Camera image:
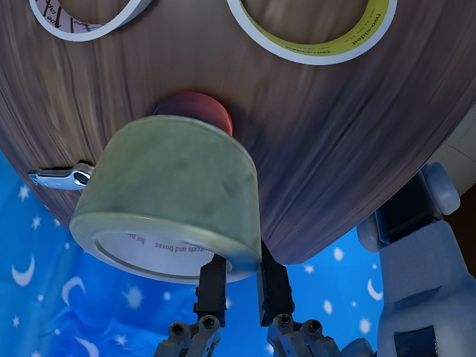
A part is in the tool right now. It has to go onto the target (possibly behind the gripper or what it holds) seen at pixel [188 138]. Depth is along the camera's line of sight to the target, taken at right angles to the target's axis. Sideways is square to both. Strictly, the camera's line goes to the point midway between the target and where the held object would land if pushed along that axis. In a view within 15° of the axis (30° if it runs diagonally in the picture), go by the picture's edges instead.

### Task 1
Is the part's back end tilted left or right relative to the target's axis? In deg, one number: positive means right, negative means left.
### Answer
0.4
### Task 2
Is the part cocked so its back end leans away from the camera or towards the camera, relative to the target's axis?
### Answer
towards
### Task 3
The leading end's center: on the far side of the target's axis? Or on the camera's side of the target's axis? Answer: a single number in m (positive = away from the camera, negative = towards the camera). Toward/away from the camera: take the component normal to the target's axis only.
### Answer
0.012
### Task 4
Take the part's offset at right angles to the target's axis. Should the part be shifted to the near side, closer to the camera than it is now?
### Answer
Yes
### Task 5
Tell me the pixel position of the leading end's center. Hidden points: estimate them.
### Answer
(178,179)
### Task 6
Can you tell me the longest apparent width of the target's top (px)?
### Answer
83 px
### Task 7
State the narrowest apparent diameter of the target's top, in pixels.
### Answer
62 px
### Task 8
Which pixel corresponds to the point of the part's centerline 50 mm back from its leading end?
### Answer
(165,242)
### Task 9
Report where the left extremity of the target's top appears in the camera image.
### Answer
(148,127)
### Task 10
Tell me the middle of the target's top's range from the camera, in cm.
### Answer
17.3 cm
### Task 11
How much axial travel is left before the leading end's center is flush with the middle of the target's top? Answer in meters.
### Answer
0.032 m
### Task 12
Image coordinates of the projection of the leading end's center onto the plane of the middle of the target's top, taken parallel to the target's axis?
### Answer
(186,148)
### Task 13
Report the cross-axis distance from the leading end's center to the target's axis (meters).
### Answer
0.012 m
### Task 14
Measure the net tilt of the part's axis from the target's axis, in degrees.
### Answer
1.9 degrees
